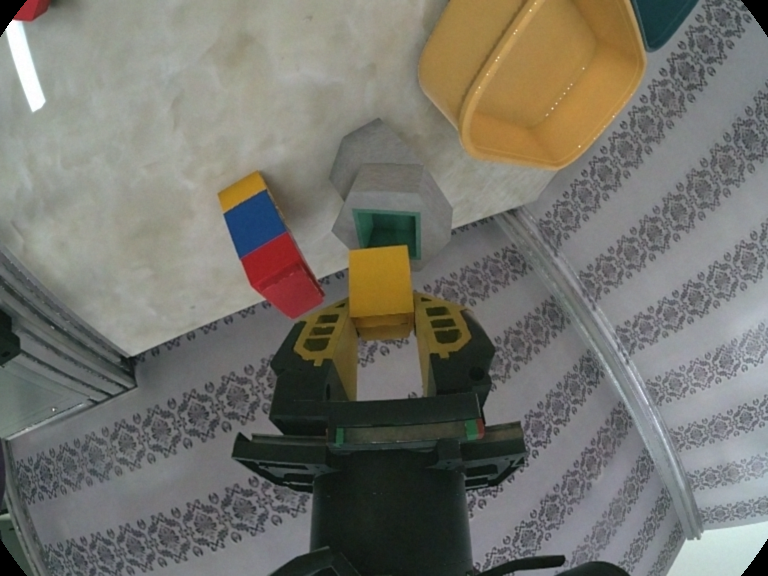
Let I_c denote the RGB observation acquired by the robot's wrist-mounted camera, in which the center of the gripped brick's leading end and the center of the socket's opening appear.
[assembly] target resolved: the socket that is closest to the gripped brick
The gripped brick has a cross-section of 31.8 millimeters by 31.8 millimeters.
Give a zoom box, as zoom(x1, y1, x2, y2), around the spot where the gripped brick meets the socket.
zoom(290, 150, 490, 350)
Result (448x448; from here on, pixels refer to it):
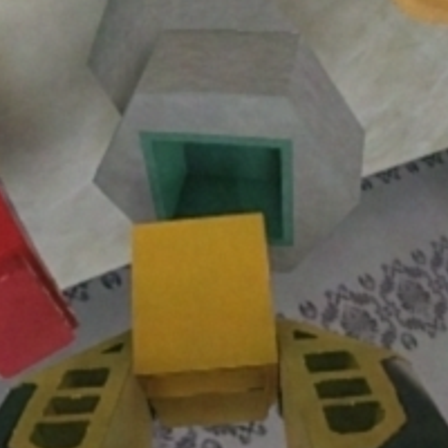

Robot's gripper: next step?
Swing the gripped brick's back end 17° left and 9° toward the camera, pivoting on its leading end. Shift the gripped brick 1.8 mm away from the camera. Then guide it straight in.

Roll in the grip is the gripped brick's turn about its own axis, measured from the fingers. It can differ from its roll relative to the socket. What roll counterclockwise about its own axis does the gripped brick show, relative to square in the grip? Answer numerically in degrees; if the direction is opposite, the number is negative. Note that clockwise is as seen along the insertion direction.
0
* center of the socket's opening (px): (220, 191)
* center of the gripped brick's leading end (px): (202, 250)
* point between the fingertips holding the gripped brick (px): (210, 338)
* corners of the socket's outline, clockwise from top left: (150, 139), (281, 147), (283, 239), (168, 229)
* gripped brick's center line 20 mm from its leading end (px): (206, 321)
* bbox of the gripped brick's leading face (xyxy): [131, 212, 263, 283]
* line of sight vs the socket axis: 45°
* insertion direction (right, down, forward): [0.20, -0.79, 0.58]
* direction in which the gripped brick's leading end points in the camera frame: [-0.06, -0.91, 0.42]
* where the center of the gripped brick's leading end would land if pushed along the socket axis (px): (220, 186)
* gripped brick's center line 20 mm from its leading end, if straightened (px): (184, 312)
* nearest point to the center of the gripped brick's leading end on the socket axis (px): (201, 255)
